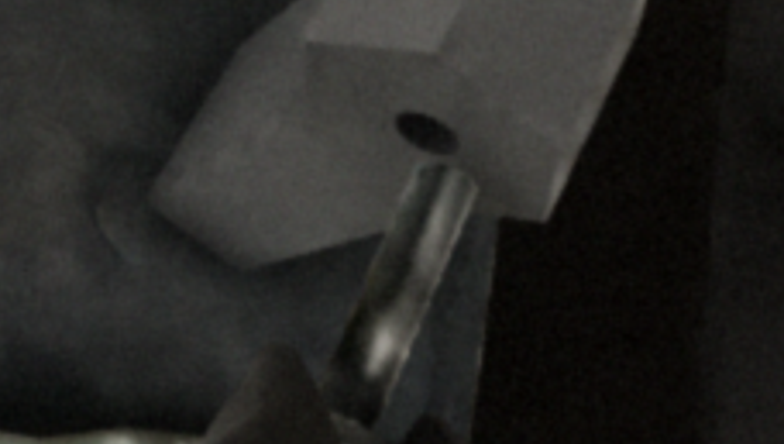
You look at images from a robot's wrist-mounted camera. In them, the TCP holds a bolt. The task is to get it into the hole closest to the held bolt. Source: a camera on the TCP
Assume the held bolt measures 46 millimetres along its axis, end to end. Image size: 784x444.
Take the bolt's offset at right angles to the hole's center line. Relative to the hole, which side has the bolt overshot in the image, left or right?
Right
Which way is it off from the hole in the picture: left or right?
Right
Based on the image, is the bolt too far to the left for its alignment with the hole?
No
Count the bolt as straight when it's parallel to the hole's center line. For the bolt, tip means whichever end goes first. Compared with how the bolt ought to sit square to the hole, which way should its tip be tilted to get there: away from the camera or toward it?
Away from the camera
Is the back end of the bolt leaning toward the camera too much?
No
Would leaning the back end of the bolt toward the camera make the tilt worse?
No
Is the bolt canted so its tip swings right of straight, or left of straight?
Left
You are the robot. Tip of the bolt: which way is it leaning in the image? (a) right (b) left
b
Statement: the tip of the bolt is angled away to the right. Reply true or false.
false
